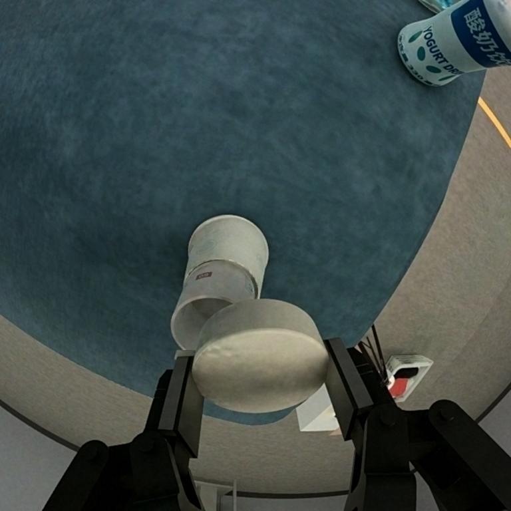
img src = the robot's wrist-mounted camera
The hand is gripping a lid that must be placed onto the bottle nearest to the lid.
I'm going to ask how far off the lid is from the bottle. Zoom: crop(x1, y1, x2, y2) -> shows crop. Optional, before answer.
crop(120, 160, 390, 430)
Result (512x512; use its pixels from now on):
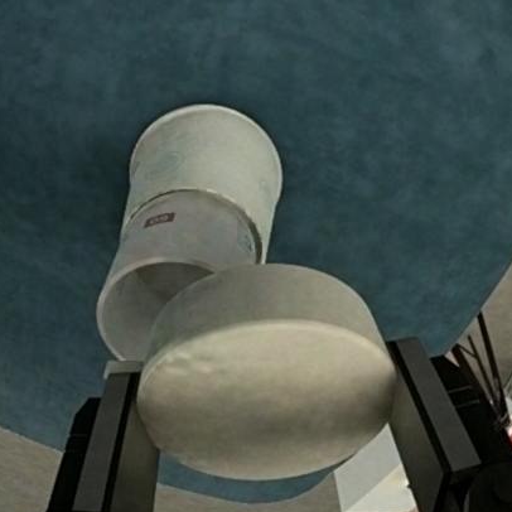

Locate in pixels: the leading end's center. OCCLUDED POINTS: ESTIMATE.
(263, 354)

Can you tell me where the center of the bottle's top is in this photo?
(176, 326)

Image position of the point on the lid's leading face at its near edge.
(276, 262)

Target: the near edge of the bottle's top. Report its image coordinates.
(177, 256)

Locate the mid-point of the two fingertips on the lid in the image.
(268, 399)

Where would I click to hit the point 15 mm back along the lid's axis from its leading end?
(268, 404)

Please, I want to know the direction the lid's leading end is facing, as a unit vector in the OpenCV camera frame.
[-0.06, -0.43, 0.90]

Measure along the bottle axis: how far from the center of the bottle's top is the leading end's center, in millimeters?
26.7 mm

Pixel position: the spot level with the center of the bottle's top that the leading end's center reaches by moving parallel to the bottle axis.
(259, 290)

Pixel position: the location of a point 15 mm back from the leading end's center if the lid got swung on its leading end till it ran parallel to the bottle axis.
(267, 401)

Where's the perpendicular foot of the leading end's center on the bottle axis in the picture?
(166, 391)

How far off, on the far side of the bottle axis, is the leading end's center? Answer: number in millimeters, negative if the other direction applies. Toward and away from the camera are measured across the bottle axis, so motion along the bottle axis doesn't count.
-15.0

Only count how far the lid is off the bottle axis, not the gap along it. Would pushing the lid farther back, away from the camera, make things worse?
No

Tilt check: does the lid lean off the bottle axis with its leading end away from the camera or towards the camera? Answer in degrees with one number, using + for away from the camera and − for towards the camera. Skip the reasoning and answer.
-4
